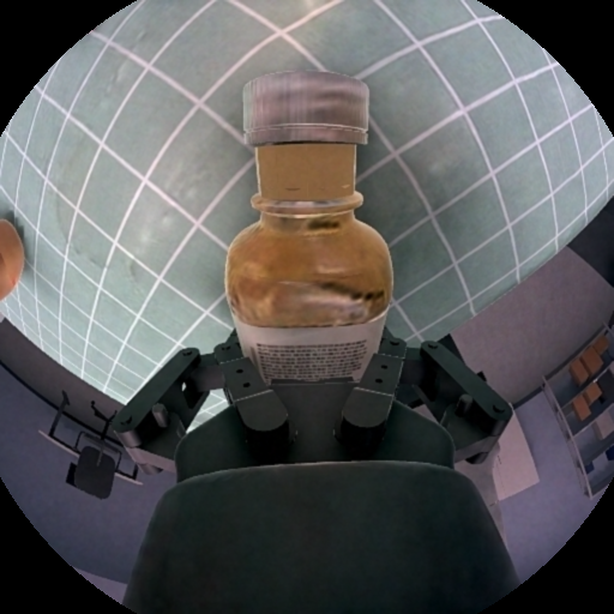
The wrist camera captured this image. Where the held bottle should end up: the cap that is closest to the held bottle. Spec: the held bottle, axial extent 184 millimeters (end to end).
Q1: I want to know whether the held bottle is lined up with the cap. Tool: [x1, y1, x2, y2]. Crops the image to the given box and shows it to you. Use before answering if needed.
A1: [170, 90, 450, 370]
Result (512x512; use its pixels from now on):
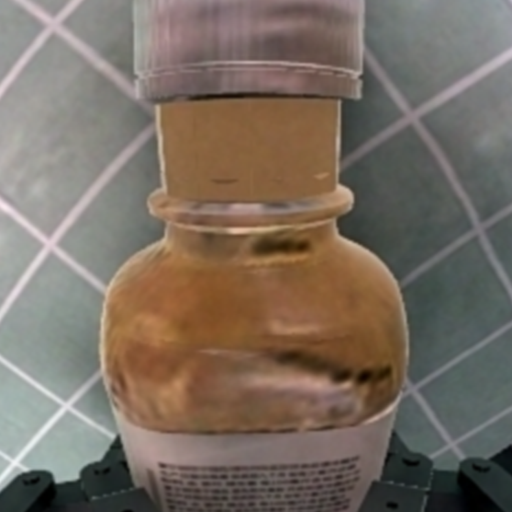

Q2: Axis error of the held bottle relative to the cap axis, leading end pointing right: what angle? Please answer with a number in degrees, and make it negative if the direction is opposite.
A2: -1

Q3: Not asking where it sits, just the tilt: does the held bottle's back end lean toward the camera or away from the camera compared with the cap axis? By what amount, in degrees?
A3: 0°

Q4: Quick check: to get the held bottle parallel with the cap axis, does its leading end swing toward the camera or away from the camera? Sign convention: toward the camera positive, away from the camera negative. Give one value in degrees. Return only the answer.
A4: 0

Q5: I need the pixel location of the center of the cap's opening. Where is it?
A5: [248, 93]

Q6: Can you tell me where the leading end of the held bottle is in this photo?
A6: [248, 97]

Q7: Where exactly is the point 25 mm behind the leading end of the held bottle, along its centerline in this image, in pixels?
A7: [250, 216]

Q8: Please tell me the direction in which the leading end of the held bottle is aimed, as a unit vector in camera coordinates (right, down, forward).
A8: [-0.02, -0.78, -0.62]

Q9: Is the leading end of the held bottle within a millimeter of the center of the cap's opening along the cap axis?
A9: Yes

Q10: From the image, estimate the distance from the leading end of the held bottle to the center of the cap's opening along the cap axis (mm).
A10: 0.9 mm

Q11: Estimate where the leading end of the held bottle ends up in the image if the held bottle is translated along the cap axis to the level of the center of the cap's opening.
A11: [248, 93]
